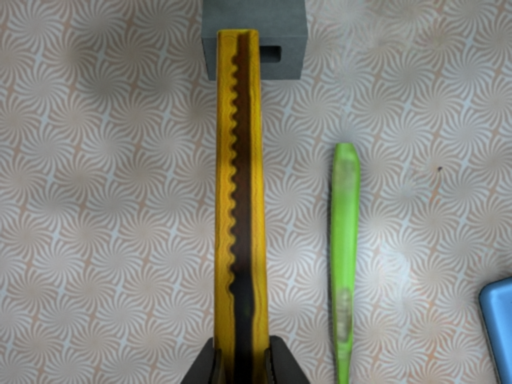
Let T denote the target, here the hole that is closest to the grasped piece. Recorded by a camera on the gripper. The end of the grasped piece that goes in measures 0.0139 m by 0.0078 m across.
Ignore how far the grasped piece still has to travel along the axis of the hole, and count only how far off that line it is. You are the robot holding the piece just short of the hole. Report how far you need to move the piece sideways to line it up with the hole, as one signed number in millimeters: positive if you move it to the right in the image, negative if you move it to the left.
+8.4 mm
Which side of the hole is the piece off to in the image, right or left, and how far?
Left, 8.4 mm
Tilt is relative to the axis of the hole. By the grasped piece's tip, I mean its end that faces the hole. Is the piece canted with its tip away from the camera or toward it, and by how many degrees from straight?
Tip toward the camera, 5°
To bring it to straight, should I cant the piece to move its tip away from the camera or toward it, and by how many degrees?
Tip away from the camera, 5°
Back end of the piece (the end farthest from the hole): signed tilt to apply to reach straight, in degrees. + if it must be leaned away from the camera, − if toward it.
-5°
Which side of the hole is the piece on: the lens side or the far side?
the lens side
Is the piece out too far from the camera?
No
